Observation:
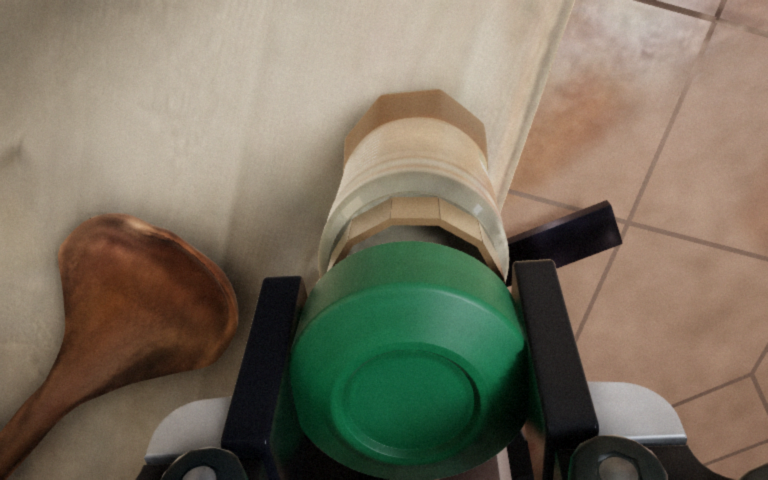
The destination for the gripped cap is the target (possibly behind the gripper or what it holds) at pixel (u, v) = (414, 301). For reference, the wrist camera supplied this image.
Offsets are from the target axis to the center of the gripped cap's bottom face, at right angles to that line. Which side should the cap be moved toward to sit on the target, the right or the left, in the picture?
right

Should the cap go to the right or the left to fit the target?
It should go to the right.

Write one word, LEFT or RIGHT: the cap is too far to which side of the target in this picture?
LEFT

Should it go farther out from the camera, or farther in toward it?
Farther in toward the camera, 3.3 mm.

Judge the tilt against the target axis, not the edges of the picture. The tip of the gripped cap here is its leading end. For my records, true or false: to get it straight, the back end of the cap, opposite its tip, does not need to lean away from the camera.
True
